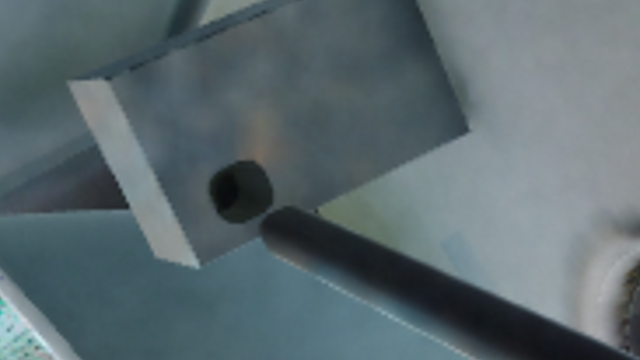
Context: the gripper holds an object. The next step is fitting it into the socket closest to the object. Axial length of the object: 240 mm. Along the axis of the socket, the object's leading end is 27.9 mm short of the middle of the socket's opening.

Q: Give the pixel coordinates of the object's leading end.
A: (282, 229)

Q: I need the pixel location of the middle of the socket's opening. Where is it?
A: (241, 191)

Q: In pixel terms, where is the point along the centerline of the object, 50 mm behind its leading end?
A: (410, 289)

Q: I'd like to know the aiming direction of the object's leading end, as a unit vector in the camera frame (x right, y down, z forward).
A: [-0.56, -0.24, 0.79]

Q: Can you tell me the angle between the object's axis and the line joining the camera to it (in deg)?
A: 22°

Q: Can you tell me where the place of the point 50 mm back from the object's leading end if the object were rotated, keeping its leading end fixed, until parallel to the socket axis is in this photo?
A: (411, 250)

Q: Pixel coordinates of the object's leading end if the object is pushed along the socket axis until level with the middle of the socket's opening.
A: (227, 220)

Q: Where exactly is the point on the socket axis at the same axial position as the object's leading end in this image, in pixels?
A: (297, 198)

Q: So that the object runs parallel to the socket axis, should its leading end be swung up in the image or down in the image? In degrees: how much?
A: down, 6°

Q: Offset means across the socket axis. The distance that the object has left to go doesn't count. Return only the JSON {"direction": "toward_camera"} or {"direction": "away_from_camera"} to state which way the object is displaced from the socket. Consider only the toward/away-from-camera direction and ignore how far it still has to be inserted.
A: {"direction": "toward_camera"}

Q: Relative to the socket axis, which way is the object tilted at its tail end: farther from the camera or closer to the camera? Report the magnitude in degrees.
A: farther, 1°

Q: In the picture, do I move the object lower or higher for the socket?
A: Move it higher in the picture.
